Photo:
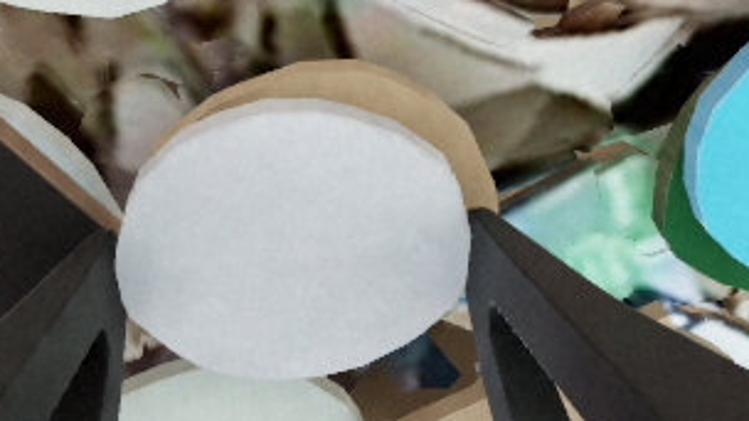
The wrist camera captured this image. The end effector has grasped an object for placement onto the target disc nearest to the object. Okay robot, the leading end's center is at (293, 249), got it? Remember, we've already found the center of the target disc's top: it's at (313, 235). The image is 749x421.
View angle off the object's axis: 42°
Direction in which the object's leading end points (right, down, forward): [-0.05, -0.52, 0.85]
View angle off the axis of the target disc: 41°
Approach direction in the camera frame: [-0.04, -0.51, 0.86]
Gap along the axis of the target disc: 2.2 mm
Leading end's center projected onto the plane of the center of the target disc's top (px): (292, 240)
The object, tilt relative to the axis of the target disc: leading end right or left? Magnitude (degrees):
0°
